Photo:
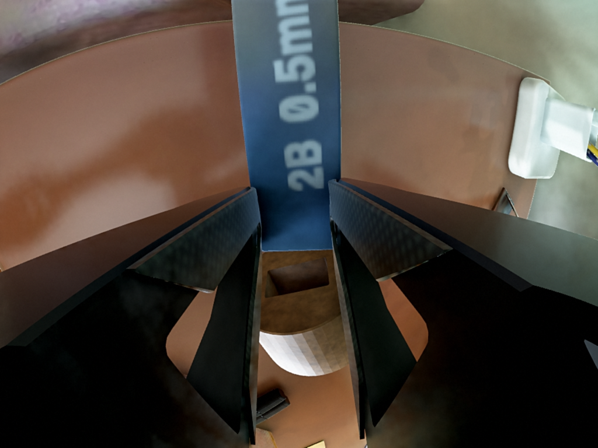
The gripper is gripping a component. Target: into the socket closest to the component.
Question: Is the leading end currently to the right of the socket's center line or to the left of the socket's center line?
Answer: right
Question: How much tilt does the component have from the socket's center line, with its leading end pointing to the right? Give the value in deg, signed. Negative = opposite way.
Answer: -14
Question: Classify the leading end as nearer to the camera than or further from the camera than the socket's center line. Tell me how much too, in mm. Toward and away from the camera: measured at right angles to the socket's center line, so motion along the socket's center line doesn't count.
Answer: nearer, 6.0 mm
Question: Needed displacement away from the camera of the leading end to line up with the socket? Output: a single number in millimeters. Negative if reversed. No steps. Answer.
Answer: 6.0
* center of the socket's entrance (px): (296, 277)
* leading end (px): (299, 238)
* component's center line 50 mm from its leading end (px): (289, 65)
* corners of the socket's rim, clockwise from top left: (267, 270), (326, 257), (329, 284), (264, 298)
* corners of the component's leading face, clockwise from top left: (265, 227), (334, 224), (339, 250), (259, 252)
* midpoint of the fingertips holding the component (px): (296, 208)
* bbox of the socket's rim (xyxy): [264, 257, 329, 298]
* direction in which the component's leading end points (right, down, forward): [0.05, 0.85, 0.52]
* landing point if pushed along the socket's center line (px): (316, 281)
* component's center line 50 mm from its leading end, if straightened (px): (239, 76)
